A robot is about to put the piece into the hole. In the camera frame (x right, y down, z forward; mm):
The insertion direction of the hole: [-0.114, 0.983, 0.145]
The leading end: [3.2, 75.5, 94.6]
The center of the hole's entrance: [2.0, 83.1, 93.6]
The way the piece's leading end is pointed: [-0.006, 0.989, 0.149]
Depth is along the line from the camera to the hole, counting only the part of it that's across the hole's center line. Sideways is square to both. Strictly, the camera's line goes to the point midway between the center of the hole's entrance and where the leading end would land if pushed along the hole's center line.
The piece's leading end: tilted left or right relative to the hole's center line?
Right
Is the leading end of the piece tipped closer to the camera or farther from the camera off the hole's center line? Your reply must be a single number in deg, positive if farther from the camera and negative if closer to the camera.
1.2
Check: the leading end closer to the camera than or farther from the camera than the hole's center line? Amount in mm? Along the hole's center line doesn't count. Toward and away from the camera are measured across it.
2.1 mm farther
